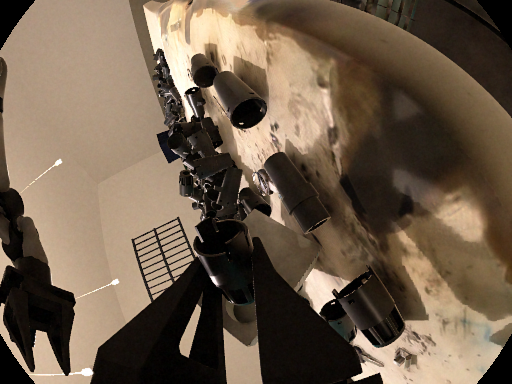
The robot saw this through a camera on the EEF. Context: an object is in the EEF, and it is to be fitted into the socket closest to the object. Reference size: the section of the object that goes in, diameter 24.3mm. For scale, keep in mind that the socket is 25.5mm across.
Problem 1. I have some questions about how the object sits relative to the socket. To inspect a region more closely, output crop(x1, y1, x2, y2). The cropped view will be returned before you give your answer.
crop(170, 180, 340, 350)
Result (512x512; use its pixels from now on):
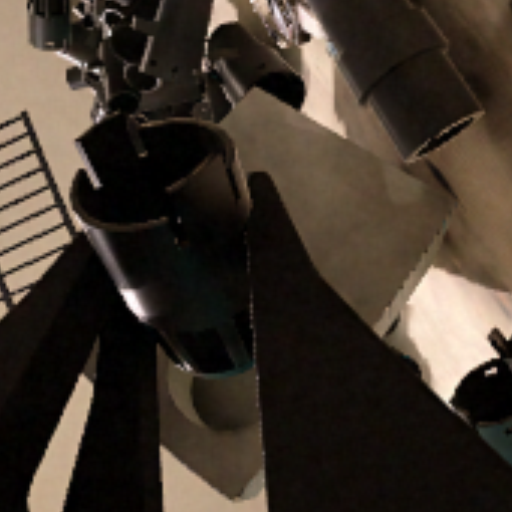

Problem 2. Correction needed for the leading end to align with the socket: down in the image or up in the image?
down

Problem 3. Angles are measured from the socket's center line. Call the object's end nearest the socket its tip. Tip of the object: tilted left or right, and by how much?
Right by 8.1°

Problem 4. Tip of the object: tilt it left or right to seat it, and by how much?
Left by 8.1°

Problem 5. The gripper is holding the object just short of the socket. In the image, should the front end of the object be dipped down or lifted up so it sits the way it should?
up

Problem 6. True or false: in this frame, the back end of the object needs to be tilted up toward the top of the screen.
False
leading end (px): [222, 330]
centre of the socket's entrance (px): [225, 374]
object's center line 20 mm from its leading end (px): [188, 257]
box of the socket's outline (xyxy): [167, 320, 284, 430]
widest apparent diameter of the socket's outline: 117 px
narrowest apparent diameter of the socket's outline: 110 px
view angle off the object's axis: 39.4 deg
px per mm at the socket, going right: 4.6
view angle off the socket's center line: 12.9 deg
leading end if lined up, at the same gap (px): [204, 351]
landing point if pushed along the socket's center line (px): [240, 357]
